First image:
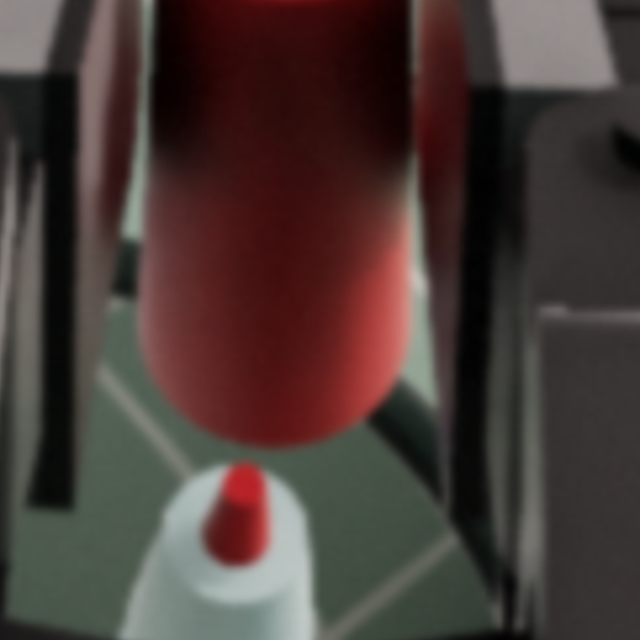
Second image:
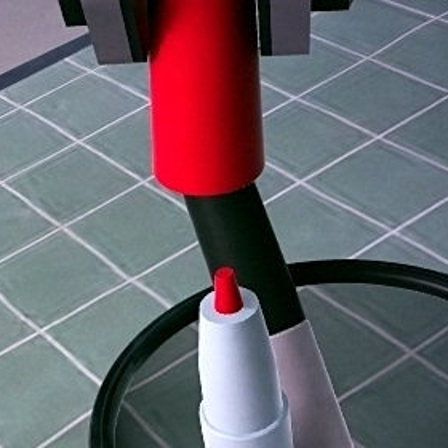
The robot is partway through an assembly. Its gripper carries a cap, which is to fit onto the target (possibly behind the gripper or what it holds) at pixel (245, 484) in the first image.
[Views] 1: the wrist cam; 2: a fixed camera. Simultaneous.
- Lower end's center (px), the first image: [274, 319]
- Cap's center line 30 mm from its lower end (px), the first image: [281, 48]
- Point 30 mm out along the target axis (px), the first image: [287, 242]
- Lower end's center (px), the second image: [208, 166]
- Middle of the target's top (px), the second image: [224, 272]
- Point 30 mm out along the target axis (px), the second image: [201, 115]
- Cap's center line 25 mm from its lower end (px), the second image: [201, 11]
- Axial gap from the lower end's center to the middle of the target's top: 21.1 mm
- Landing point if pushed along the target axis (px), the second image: [223, 273]
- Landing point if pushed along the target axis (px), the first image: [246, 484]
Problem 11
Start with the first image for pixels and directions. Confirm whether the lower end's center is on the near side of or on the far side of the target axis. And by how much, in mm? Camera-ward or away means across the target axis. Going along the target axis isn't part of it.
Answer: 0.0 mm
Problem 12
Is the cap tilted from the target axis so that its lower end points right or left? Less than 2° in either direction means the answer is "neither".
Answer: Right
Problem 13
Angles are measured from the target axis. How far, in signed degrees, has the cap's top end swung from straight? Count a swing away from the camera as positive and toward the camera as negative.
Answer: -3°
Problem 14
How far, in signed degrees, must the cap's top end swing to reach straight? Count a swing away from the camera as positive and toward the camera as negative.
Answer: +3°
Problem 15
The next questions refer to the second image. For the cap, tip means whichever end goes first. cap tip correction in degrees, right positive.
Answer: 5
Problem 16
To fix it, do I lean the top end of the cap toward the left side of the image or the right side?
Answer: Left side
